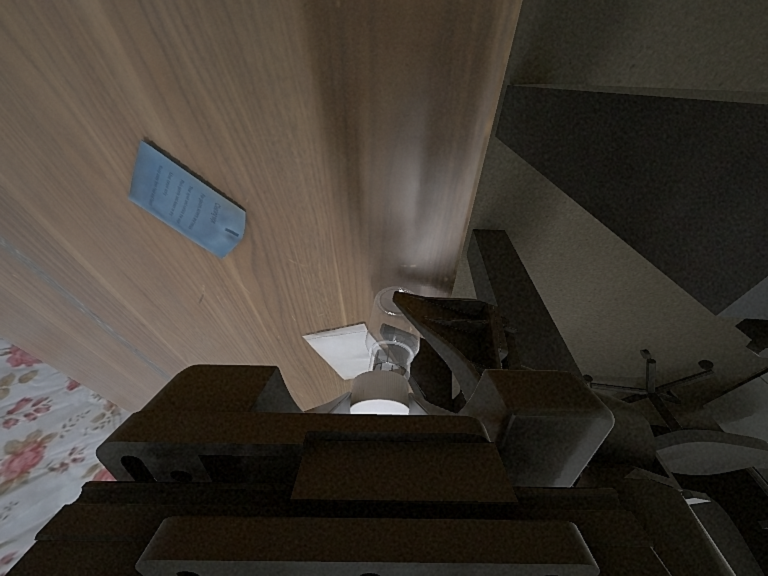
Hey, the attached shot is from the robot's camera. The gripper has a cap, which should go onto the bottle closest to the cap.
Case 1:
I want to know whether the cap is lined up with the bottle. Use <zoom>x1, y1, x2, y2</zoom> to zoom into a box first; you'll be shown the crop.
<zoom>320, 310, 440, 430</zoom>
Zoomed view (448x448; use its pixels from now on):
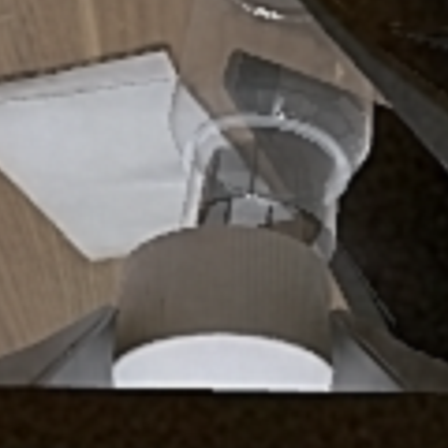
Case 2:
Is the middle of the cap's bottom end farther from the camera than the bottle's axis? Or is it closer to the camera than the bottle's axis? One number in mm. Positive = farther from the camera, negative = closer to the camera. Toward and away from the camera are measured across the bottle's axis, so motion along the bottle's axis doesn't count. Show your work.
Leading end at (224, 278), bottle at (257, 227)
Gap along the axis ≈ 20.4 mm
Pushed straight on, it lands at (238, 178)
Its miss has a component of 46.1 px closer to the camera
Scale that way ≈ 2.71 px/mm
Offset = 46.1 / 2.71 = 17.0 mm
Answer: -17.0
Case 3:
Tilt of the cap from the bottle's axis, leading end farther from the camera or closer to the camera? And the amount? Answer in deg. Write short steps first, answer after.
If it were straight, the cap would be seen about 63° from end-on
It's seen about 63° from end-on
Its tail end leans 63 - 63 = 0°
Answer: 0 degrees
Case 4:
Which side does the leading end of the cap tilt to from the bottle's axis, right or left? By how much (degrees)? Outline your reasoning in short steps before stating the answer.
Leading end at (224, 278)
10 mm back along its center line: (223, 335)
If it were straight, that would be at (216, 335)
The difference has a component of 7.1 px right
At about 5.95 px/mm, that's 7.1 / 5.95 = 1.2 mm
Its tail end leans asin(1.2 / 10) = 7° that way, so its leading end points left
Answer: 7 degrees left
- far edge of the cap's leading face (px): (219, 325)
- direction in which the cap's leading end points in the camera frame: [0.01, -0.66, 0.75]
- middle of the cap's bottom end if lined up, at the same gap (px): (245, 325)
